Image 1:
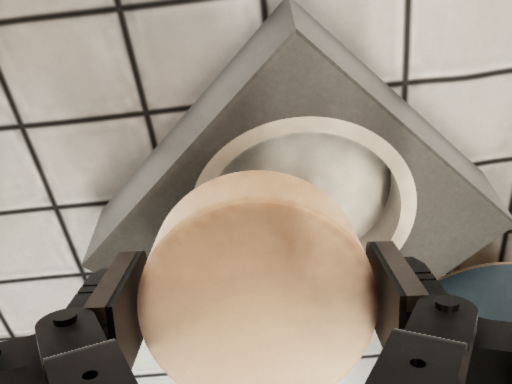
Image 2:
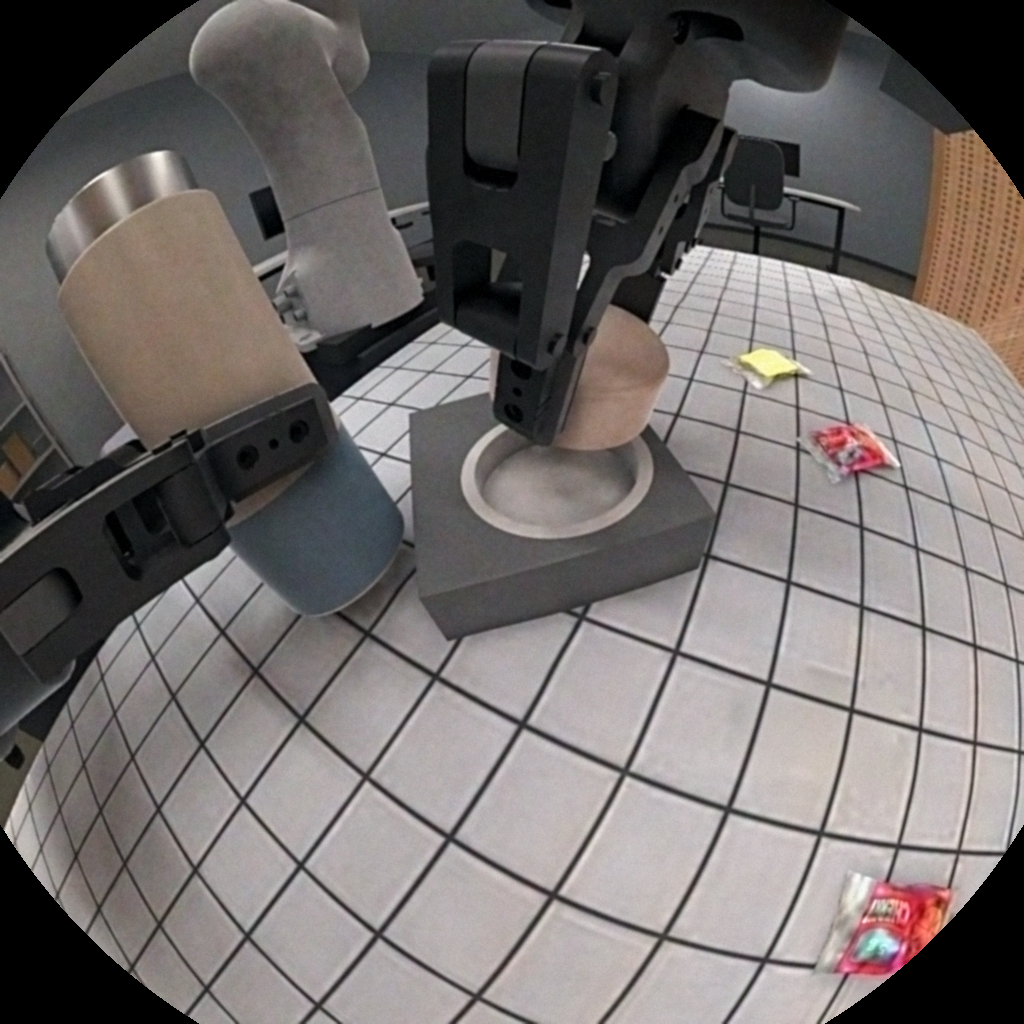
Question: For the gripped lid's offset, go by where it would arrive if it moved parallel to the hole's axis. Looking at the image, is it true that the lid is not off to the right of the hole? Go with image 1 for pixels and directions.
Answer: Yes
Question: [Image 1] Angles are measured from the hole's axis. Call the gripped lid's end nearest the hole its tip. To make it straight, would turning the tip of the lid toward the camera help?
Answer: Yes
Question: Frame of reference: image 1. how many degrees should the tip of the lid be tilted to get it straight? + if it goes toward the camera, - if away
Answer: +16°
